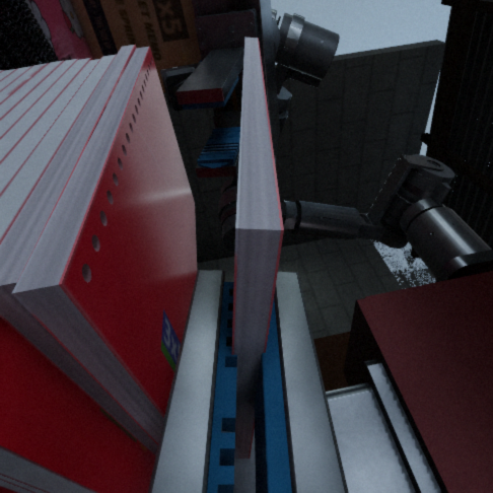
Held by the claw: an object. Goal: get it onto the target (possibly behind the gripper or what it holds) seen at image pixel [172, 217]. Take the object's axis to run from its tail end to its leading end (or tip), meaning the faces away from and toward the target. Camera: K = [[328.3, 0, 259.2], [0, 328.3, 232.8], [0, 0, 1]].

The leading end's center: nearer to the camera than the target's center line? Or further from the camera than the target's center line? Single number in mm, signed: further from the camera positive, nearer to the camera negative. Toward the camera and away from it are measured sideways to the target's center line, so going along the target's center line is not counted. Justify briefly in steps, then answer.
Leading end at (238,202), target at (172,217)
Gap along the axis ≈ 23.3 mm
Pushed straight on, it lands at (171,215)
Its miss has a component of 0.7 px nearer to the camera
Scale that way ≈ 0.56 px/mm
Offset = 0.7 / 0.56 = 1.2 mm
=> -1.2
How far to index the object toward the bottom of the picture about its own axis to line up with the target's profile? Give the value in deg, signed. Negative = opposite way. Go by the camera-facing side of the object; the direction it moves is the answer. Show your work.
Across its leading end, its midline runs from (235,281) to (242,78)
Matched to the target, that would run from (235,279) to (242,79)
So it's rolled about 1° toward the top of the picture
=> 1
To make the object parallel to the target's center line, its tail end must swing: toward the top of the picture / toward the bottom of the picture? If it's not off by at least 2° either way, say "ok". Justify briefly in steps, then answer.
Leading end at (238,202)
10 mm back along its center line: (267,204)
If it were straight, that would be at (266,197)
The difference has a component of 6.4 px toward the bottom of the picture
At about 2.89 px/mm, that's 6.4 / 2.89 = 2.2 mm
Its tail end leans asin(2.2 / 10) = 13° that way, so its leading end points toward the top of the picture
=> Up
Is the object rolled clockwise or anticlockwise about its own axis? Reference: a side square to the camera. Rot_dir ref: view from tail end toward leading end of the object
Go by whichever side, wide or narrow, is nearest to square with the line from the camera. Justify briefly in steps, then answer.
Across its leading end, its midline runs from (235,281) to (242,78)
Square to the camera, that would run from (234,315) to (243,82)
So it's rolled about 34° anticlockwise
=> Anticlockwise
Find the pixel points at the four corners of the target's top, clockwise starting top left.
(150,44), (195,203), (204,469), (58,284)
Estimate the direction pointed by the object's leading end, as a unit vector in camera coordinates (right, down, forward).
[-1.00, -0.04, -0.06]
